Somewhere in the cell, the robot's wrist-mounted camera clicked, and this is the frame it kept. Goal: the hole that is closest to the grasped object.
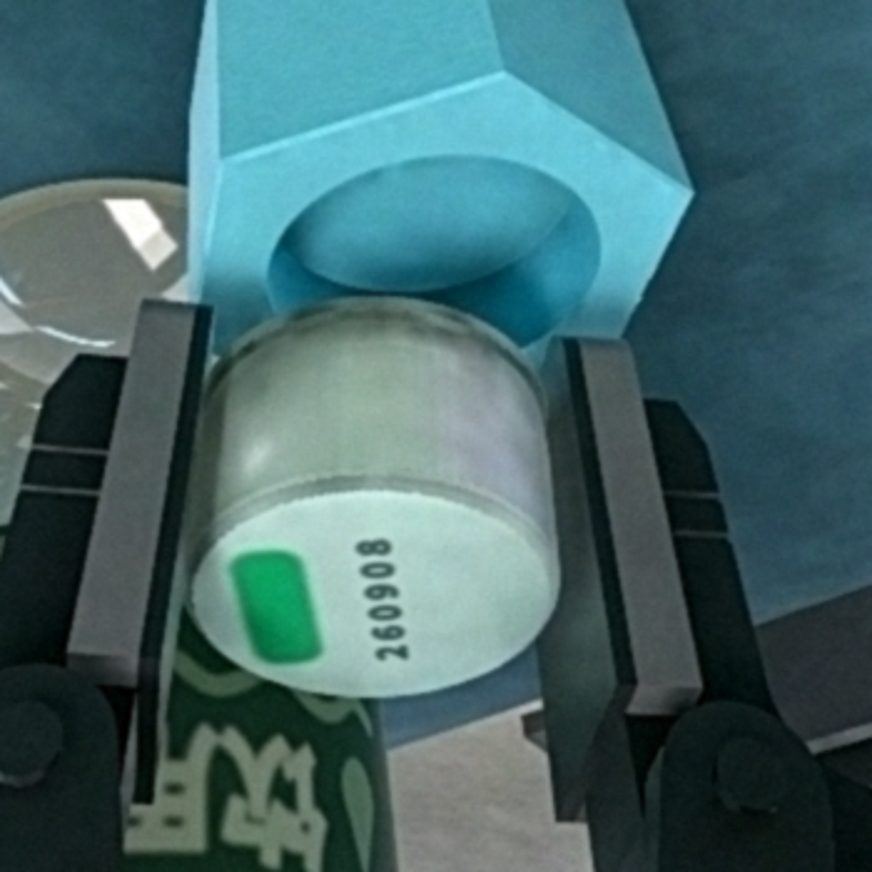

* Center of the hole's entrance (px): (435, 273)
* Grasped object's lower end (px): (373, 417)
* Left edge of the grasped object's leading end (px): (202, 430)
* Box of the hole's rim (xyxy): [267, 154, 601, 374]
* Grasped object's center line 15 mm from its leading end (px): (372, 550)
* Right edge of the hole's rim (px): (601, 250)
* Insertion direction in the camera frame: [-0.12, -0.68, 0.72]
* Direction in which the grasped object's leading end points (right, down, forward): [-0.02, -0.60, 0.80]
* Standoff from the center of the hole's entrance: 16 mm
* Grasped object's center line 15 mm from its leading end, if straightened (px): (389, 559)
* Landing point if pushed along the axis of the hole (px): (359, 289)

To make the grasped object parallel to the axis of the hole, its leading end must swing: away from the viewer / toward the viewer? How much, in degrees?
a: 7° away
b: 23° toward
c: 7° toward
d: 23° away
c

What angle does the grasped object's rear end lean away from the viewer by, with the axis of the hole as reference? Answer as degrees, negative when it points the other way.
-7

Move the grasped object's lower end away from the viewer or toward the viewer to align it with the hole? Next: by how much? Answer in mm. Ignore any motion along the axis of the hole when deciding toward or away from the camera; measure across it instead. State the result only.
1 mm toward

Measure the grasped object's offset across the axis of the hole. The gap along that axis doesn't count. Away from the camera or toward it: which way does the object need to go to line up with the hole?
toward

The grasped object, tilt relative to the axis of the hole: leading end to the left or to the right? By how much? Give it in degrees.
5° right

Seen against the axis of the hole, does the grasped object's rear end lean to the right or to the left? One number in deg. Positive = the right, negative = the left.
-5
